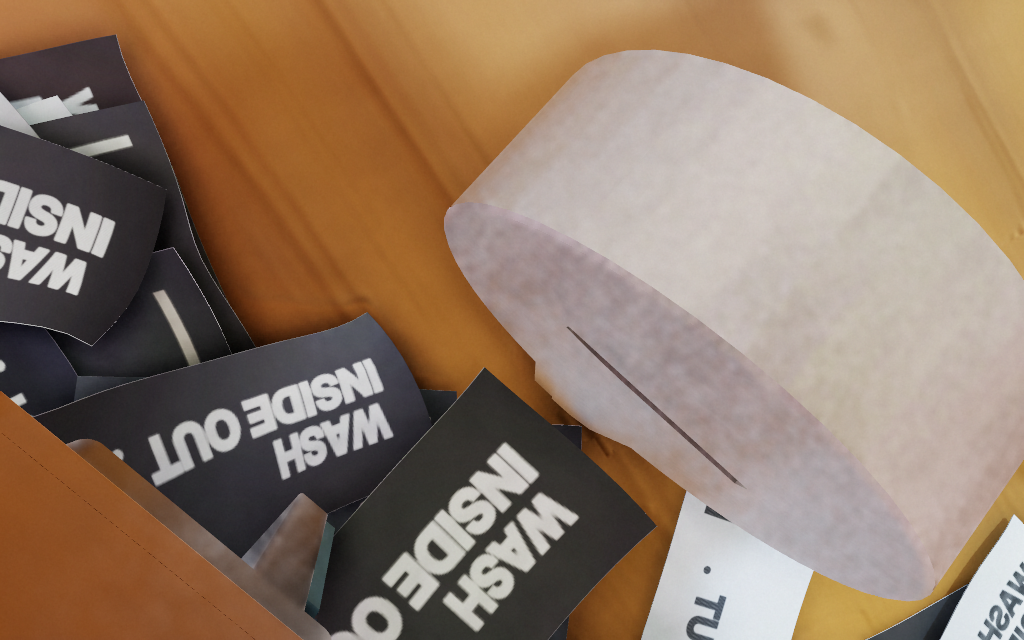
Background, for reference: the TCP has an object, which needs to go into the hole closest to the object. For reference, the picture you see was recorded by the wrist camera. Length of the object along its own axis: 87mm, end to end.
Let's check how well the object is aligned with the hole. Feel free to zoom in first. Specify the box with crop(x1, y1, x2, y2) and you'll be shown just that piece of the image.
crop(290, 110, 820, 640)
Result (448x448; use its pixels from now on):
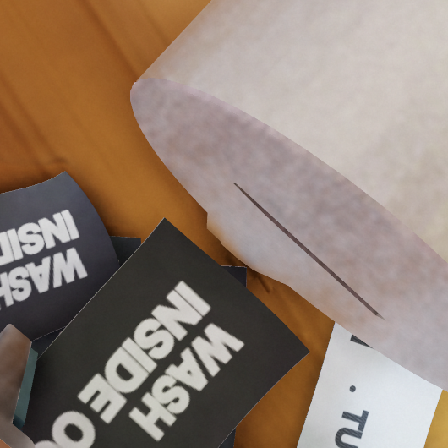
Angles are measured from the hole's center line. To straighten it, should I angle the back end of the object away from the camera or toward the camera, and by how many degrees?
Toward the camera, 4 degrees
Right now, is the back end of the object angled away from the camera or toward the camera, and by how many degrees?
Away from the camera, 4 degrees
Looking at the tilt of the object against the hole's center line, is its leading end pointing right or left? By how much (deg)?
1° right
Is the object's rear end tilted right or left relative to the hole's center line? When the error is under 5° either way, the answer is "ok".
ok
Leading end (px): [239, 281]
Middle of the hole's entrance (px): [308, 252]
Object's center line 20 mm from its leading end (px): [173, 358]
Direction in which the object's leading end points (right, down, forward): [0.66, -0.74, 0.12]
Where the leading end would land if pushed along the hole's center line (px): [280, 232]
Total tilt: 4°
